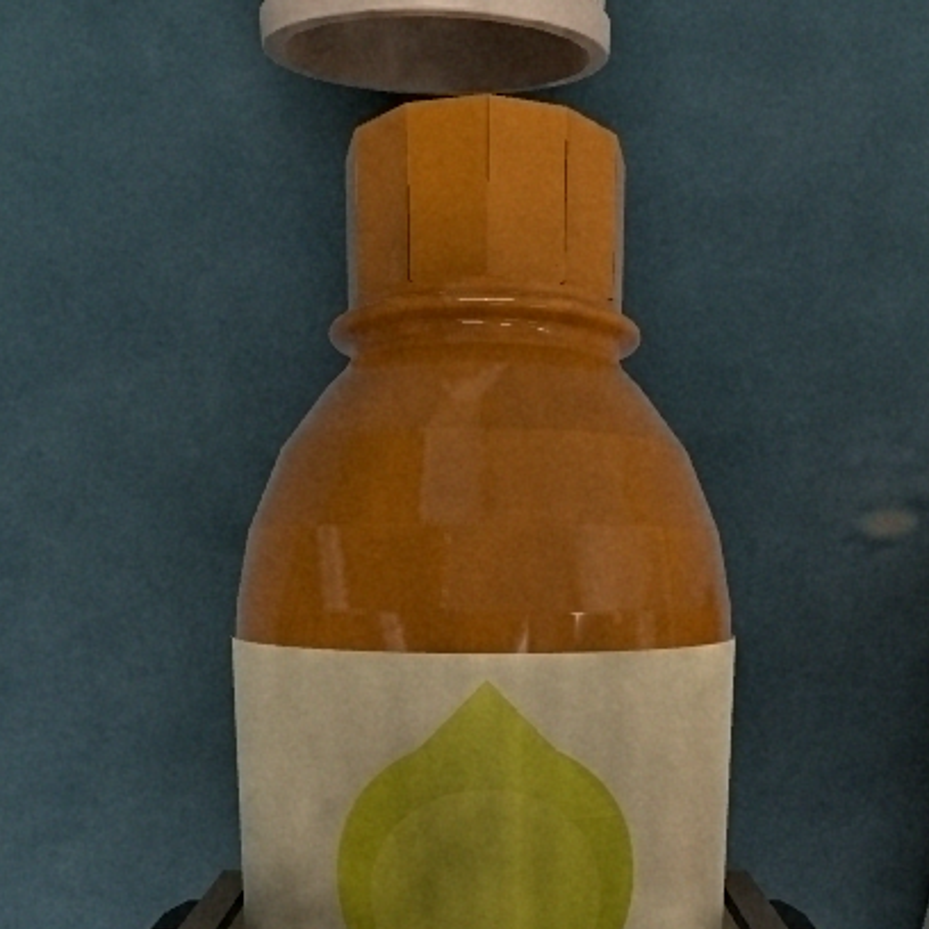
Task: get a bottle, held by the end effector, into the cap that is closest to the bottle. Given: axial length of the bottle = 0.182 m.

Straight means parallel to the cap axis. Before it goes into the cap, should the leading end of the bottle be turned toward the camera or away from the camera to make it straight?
toward
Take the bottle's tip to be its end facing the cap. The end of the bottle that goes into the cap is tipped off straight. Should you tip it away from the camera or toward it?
toward
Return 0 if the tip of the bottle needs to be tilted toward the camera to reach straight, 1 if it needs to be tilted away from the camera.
0
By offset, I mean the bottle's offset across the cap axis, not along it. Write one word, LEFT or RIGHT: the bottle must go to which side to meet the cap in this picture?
LEFT
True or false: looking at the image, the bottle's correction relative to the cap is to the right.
False
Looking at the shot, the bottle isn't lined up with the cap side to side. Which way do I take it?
Left
